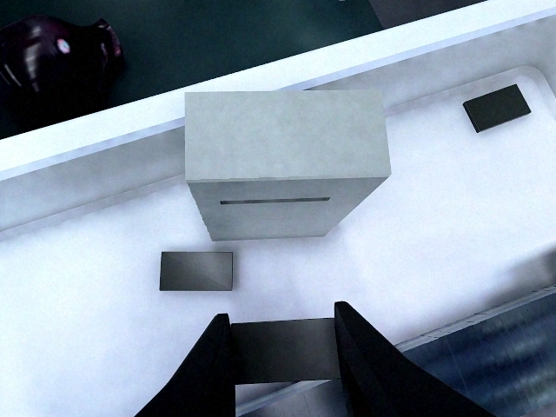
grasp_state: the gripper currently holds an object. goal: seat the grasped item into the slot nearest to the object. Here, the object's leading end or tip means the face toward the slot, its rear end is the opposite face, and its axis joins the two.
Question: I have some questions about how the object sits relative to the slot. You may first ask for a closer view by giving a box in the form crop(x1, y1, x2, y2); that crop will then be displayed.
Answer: crop(130, 147, 400, 417)
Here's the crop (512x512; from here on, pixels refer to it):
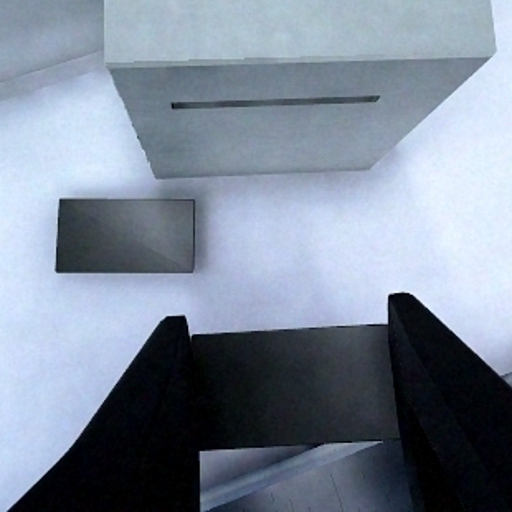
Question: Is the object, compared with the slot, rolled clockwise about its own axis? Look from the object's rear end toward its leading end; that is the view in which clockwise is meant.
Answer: no
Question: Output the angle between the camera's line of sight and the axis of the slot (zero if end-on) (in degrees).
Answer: 76.1
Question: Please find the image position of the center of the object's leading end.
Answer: [291, 328]
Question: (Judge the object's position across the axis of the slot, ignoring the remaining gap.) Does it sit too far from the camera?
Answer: Yes.
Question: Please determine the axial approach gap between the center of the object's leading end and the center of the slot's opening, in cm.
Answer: 3.1
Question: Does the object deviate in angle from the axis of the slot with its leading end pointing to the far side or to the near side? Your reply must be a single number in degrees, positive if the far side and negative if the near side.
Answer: 0.8
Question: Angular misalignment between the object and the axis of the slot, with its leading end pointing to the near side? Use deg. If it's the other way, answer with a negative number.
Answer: -0.8
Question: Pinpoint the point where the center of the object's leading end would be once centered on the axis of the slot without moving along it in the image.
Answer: [288, 330]
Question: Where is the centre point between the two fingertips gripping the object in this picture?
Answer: [290, 338]
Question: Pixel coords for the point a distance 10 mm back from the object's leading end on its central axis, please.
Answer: [295, 404]
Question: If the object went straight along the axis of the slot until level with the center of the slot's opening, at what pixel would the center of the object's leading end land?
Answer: [279, 112]
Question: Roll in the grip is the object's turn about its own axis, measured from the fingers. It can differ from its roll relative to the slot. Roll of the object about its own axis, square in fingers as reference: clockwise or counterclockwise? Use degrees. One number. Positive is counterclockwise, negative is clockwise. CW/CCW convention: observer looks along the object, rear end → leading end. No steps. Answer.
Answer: 0.8
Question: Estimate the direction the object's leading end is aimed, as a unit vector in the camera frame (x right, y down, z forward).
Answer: [-0.06, -0.97, 0.24]
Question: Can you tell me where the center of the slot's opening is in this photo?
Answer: [276, 102]
